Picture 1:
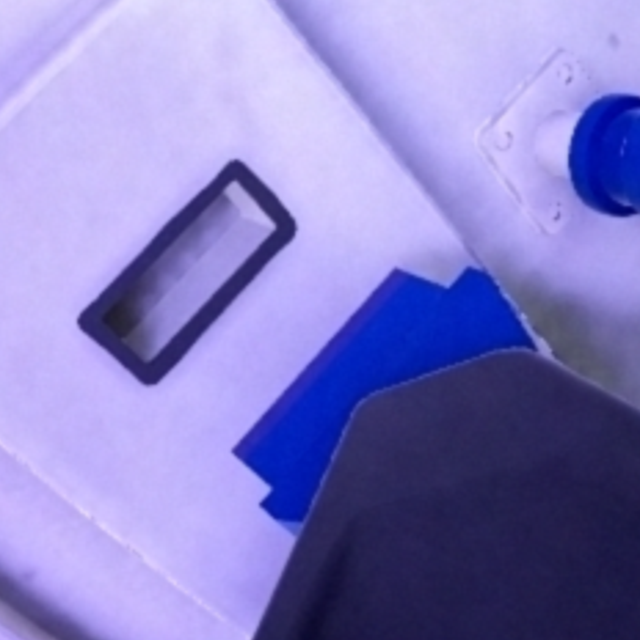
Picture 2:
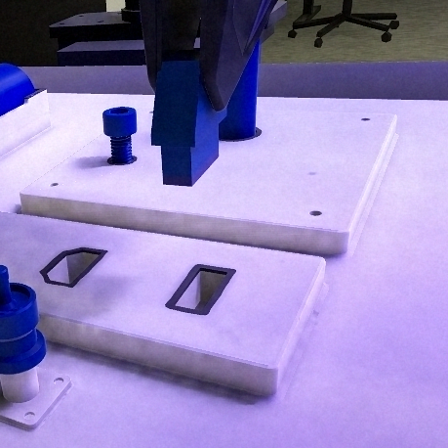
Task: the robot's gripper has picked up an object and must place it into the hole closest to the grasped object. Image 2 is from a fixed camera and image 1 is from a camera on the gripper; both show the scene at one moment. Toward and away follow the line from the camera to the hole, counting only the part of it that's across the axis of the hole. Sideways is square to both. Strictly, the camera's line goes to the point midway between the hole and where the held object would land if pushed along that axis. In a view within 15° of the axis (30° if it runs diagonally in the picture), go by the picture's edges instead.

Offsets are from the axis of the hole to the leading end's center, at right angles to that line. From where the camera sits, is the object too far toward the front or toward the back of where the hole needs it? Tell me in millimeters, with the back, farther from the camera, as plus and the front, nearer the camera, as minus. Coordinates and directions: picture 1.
+2 mm

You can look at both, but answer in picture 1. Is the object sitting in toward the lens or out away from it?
out

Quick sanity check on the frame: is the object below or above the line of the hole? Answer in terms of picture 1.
Below
